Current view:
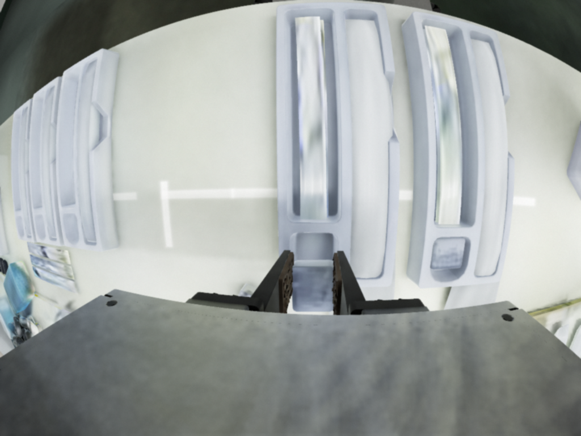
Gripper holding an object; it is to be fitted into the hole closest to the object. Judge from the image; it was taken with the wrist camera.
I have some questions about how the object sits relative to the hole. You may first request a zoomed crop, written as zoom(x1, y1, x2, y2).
zoom(230, 190, 370, 330)
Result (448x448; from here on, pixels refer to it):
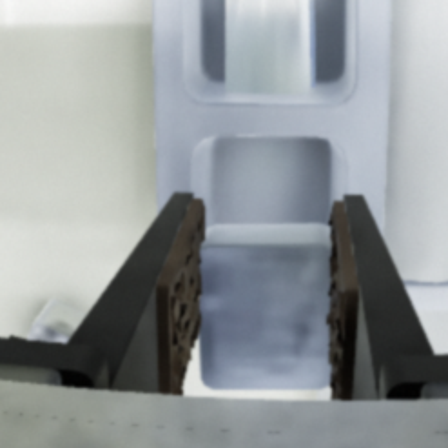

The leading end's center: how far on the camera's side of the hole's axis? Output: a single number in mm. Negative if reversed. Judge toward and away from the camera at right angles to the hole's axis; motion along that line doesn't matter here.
-11.1

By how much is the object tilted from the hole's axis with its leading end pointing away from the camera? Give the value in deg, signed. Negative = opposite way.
4.2

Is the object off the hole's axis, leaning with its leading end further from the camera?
Yes

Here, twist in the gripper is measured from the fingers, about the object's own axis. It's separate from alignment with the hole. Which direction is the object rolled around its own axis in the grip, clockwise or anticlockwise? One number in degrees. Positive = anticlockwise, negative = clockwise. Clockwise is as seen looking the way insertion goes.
1.9

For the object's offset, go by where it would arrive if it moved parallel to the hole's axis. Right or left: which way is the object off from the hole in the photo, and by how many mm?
Right, 3.1 mm

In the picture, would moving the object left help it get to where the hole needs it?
Yes
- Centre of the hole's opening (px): [266, 209]
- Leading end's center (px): [269, 292]
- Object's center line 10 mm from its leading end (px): [267, 308]
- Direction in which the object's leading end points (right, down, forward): [0.13, -0.10, 0.99]
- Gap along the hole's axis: 22.4 mm
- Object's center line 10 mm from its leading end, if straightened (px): [266, 311]
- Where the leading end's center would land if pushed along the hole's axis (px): [273, 254]
